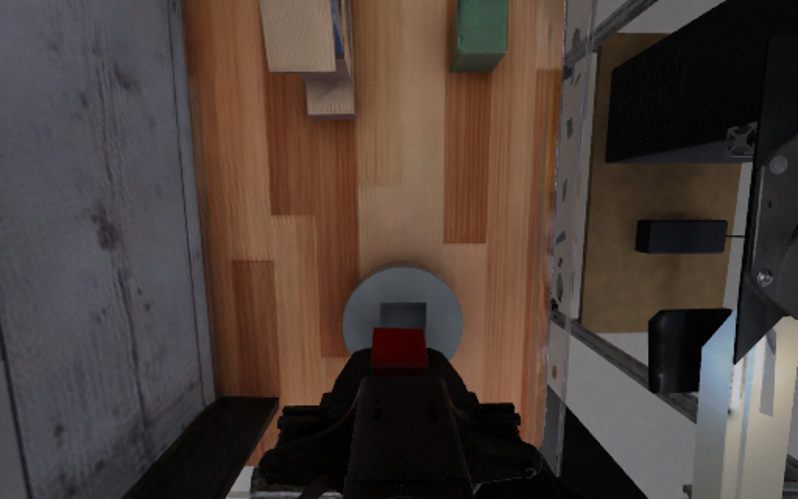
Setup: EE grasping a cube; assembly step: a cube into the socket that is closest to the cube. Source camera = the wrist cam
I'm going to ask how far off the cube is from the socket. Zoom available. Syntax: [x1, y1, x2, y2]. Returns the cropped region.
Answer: [310, 260, 470, 420]
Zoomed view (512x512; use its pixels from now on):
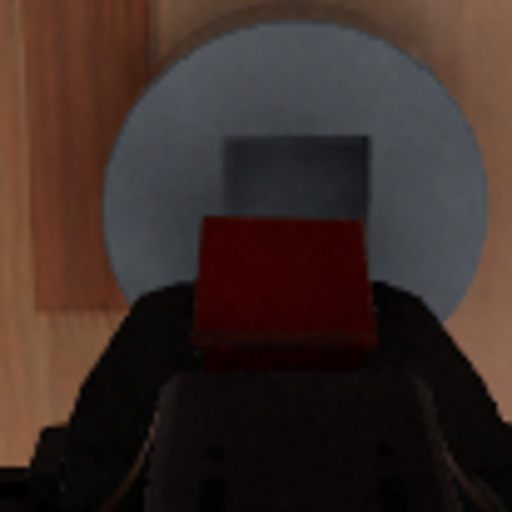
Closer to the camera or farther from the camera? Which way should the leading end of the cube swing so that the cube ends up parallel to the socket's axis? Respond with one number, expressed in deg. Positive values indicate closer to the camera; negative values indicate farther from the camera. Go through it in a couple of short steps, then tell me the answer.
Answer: If it were straight, the cube would be seen about 24° from end-on
It's seen about 42° from end-on
Its back end leans 42 - 24 = 18° farther from the camera, so its leading end points closer to the camera
So: -18
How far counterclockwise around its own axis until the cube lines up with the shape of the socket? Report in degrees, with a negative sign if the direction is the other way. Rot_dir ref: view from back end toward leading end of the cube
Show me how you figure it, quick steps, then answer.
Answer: Across its leading end, its midline runs from (200, 277) to (356, 281)
Matched to the socket, that would run from (200, 279) to (356, 279)
So it's rolled about 2° clockwise
So: 2
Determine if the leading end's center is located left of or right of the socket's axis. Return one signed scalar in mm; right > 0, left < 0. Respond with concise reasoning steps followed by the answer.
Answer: Leading end at (278, 279), socket at (295, 212)
Gap along the axis ≈ 27.7 mm
Pushed straight in, it lands at (275, 221)
Its miss has a component of 20.6 px left
Scale that way ≈ 4.81 px/mm
Offset = 20.6 / 4.81 = 4.3 mm
So: -4.3
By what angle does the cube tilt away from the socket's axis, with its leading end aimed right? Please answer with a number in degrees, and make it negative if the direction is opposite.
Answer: 2
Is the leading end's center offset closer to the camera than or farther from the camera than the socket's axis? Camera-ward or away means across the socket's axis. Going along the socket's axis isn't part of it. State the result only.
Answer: farther
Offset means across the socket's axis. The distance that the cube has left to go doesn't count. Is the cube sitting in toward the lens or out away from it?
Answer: out
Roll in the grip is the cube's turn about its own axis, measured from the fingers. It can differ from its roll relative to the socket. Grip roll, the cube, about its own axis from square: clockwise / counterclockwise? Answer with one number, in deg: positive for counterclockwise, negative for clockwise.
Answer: -2
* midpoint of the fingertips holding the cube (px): (278, 337)
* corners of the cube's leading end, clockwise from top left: (201, 210), (362, 214), (350, 343), (200, 339)
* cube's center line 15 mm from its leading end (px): (279, 342)
